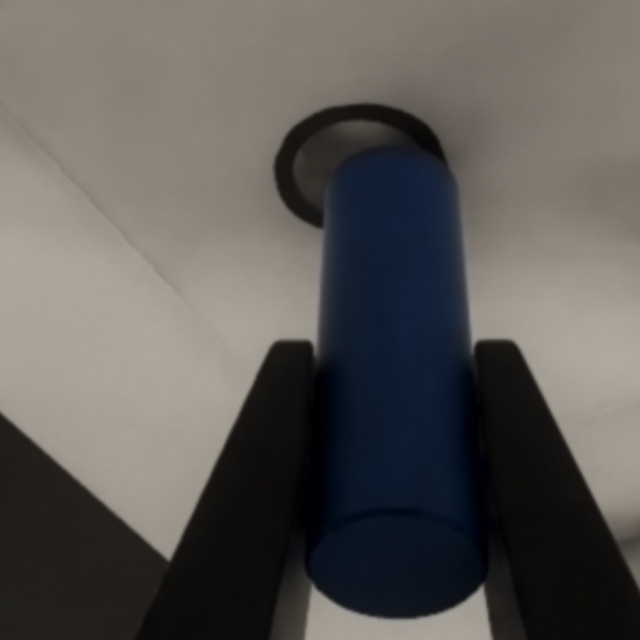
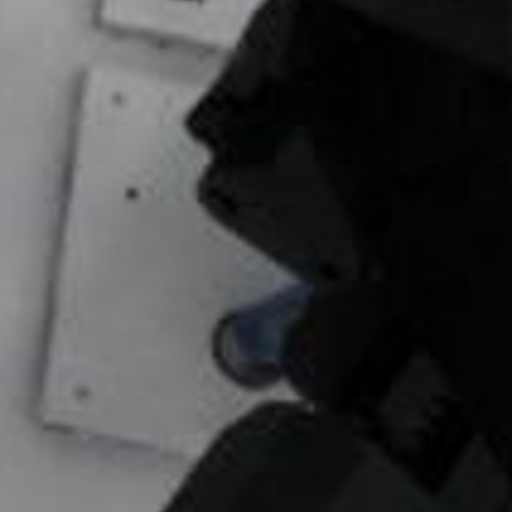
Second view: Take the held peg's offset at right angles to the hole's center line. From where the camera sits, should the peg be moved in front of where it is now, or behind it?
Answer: in front

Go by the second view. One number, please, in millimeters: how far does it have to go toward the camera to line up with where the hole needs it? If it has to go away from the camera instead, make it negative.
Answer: +2.8 mm

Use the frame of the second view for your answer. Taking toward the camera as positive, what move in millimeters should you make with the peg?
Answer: 2.8 mm

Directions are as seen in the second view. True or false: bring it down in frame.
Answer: True
